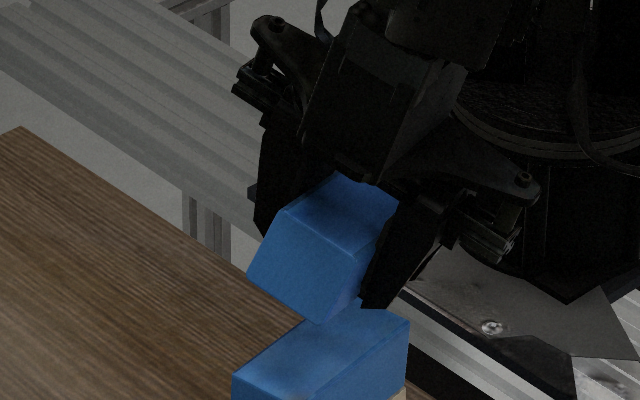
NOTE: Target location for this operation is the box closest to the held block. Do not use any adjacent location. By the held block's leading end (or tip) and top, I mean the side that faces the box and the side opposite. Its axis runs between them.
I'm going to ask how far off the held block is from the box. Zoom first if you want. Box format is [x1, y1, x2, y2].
[160, 50, 510, 400]
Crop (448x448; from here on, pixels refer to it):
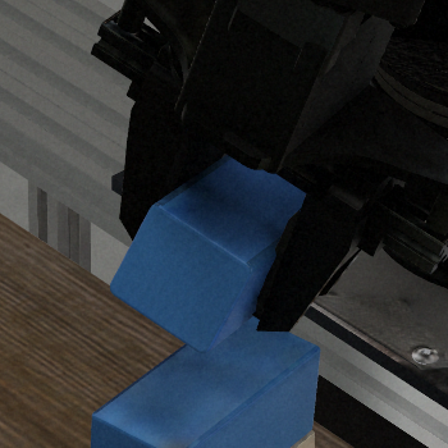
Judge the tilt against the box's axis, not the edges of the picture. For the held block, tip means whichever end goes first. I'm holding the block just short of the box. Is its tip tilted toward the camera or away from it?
Toward the camera.
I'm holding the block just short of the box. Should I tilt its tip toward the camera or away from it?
Away from the camera.
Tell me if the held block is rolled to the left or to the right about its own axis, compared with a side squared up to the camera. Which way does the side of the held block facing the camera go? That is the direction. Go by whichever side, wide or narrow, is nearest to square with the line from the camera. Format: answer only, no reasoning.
left
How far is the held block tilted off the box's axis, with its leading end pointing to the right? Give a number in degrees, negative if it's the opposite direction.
-21
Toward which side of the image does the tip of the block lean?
Left
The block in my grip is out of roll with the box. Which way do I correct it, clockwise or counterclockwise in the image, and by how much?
Clockwise, by 9°.
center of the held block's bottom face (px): (209, 283)
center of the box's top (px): (208, 378)
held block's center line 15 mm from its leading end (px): (232, 237)
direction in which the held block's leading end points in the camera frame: [-0.38, 0.78, 0.50]
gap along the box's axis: 31 mm
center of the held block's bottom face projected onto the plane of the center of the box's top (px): (207, 379)
